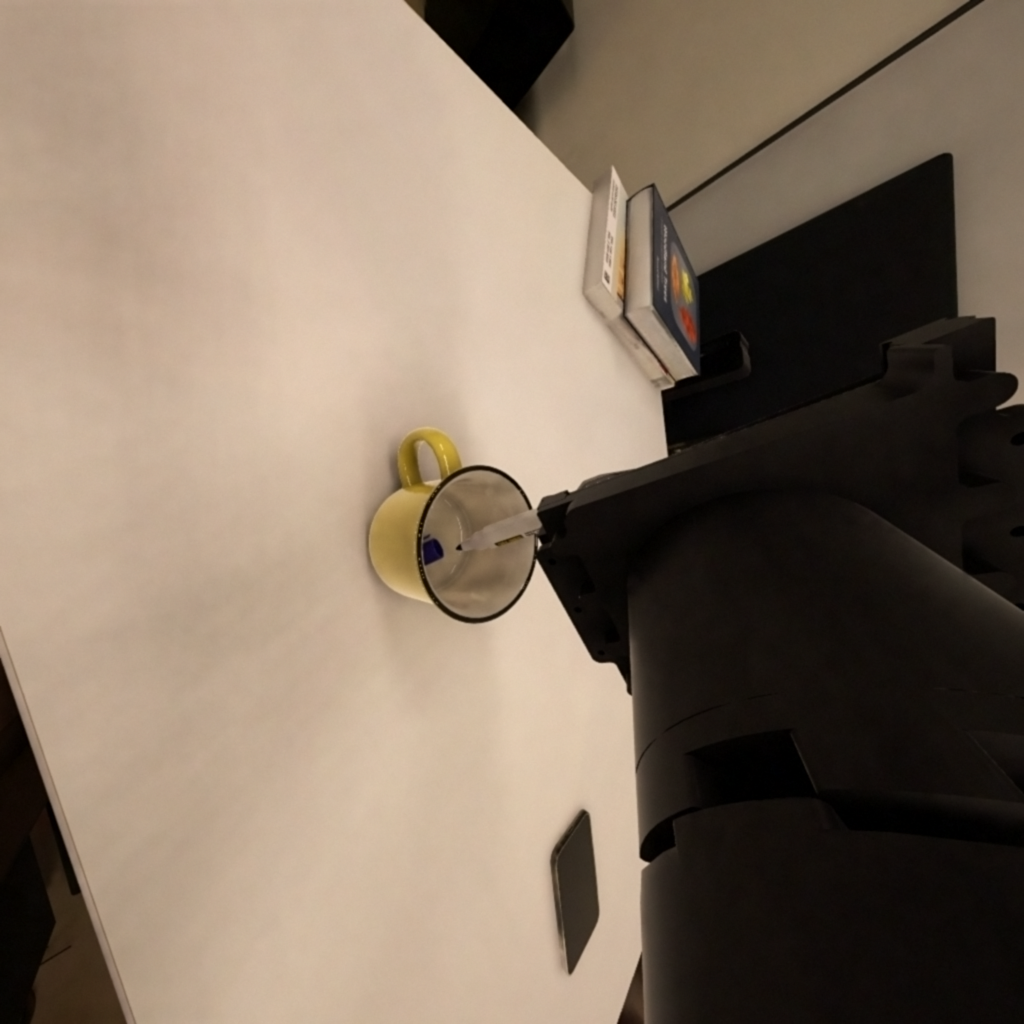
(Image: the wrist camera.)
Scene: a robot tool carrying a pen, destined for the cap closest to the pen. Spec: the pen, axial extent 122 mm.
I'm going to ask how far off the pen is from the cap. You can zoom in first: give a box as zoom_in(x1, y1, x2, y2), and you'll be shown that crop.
zoom_in(410, 500, 510, 600)
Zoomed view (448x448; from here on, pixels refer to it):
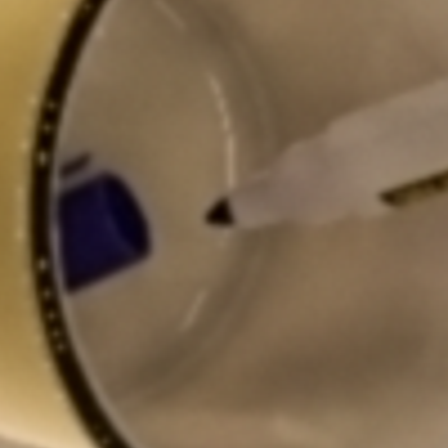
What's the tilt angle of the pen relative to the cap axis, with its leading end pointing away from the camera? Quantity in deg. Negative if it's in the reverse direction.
20
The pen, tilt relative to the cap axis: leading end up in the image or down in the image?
up
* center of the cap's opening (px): x=126, y=214
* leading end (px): x=206, y=219
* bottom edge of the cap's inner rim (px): x=144, y=252
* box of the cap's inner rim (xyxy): [103, 177, 148, 253]
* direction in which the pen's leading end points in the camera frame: [-0.84, 0.32, 0.43]
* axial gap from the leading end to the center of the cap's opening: 11 mm
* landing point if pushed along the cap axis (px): x=142, y=249
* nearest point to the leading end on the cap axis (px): x=190, y=184
